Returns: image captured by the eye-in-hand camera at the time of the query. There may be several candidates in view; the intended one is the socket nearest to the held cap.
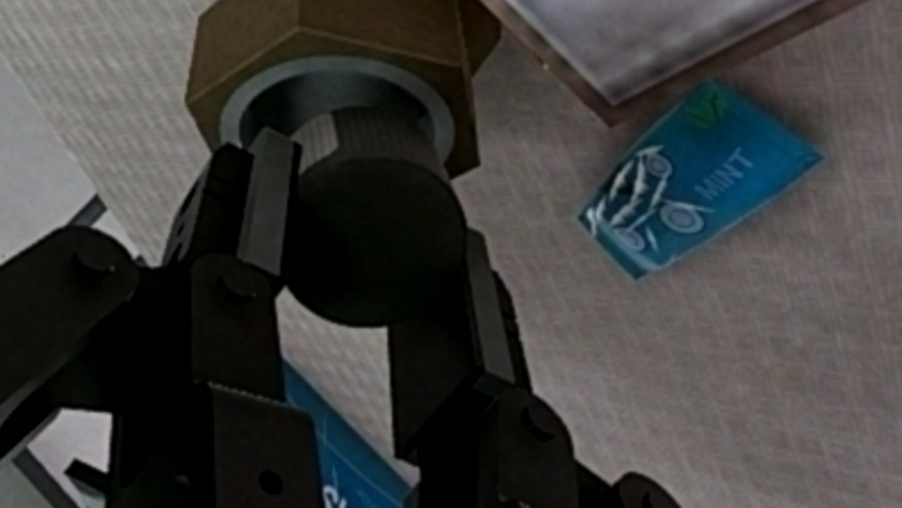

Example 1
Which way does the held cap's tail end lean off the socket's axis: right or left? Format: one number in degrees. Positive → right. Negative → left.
+5
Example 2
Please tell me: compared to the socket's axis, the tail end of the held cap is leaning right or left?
Right
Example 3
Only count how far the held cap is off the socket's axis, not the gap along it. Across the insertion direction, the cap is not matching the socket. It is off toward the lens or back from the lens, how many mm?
Back from the lens, 4.4 mm.
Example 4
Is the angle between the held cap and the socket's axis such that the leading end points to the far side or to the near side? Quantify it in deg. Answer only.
29 degrees to the far side
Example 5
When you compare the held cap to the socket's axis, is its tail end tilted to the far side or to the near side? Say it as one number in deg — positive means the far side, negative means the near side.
-29
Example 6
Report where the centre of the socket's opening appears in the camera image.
(336,137)
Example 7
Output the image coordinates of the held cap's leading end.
(357,184)
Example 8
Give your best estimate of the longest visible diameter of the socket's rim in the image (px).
197
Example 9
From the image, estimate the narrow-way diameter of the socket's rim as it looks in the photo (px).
124
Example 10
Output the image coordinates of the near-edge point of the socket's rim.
(336,69)
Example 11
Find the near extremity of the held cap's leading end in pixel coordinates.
(354,104)
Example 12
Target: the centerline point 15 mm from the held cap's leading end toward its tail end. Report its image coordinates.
(366,223)
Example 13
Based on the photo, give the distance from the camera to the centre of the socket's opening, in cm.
17.3 cm
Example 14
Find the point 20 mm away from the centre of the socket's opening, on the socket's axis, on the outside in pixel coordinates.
(334,230)
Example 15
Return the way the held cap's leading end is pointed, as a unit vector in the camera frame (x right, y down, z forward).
[-0.04, -0.32, 0.95]
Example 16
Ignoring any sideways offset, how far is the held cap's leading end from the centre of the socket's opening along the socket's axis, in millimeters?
7.3 mm
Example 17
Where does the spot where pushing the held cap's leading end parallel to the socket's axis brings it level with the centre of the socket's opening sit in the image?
(357,152)
